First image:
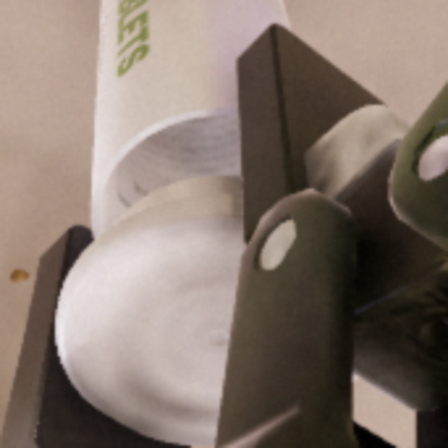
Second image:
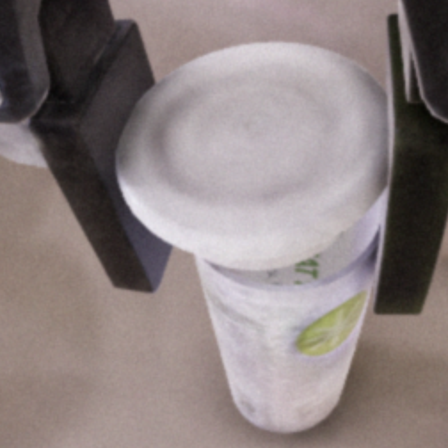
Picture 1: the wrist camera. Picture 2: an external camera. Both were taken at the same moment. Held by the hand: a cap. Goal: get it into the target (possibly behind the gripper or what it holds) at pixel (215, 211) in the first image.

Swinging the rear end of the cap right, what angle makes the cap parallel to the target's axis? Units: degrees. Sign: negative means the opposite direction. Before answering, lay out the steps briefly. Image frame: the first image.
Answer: Leading end at (217, 269)
10 mm back along its center line: (218, 332)
If it were straight, that would be at (224, 330)
The difference has a component of 6.4 px left
At about 9.18 px/mm, that's 6.4 / 9.18 = 0.7 mm
Its rear end leans asin(0.7 / 10) = 4° that way, so its leading end points right
=> 4

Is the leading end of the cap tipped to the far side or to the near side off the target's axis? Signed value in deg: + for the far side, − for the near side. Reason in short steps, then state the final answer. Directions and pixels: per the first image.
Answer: If it were straight, the cap would be seen about 41° from end-on
It's seen about 42° from end-on
Its rear end leans 42 - 41 = 1° to the far side, so its leading end points to the near side
=> -1

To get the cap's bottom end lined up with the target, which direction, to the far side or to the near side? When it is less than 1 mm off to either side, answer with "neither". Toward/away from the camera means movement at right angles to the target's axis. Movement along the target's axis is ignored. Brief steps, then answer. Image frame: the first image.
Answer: The first image: leading end at (217, 269), target at (215, 211)
The second image: leading end at (263, 183), target at (286, 199)
Let g be the gap along the axis, d the offset away from the first image's camera, and s the offset to the right in the first image
s ≈ -0.5 mm
In the first image it looks 6.7 mm out along the axis: 0.61 g + 0.79 d = 6.7
In the second image it looks 2.4 mm out along the axis: 0.59 g - 0.48 d - 0.64 s = 2.4
Solving: g = 6.4 mm, d = 3.5 mm
=> near side

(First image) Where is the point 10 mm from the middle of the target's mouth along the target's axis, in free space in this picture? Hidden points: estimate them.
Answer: (221, 266)

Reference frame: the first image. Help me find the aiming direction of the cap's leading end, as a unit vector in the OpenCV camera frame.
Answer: [-0.09, -0.45, 0.89]

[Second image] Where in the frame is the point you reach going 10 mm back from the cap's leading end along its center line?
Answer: (254, 129)

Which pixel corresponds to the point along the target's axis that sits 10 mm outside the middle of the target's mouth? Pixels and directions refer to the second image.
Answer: (285, 154)

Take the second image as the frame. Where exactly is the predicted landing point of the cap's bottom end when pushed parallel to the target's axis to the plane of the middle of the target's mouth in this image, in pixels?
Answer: (265, 210)

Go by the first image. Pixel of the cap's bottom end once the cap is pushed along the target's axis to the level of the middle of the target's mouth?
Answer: (214, 234)
